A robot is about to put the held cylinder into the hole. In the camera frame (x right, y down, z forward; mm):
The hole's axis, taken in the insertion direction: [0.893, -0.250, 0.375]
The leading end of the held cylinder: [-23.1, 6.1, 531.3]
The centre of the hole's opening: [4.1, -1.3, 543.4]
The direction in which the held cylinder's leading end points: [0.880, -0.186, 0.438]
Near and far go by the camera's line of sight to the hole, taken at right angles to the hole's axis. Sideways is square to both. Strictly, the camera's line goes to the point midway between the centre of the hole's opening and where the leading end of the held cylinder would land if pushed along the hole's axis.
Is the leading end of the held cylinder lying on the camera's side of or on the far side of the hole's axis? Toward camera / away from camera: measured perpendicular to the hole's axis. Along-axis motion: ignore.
Camera's side
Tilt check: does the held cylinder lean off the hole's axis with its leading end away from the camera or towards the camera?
Away
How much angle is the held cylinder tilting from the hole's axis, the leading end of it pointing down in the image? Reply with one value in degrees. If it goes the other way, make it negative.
3.4
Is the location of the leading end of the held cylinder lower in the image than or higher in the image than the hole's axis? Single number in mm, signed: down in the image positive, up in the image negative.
-0.2
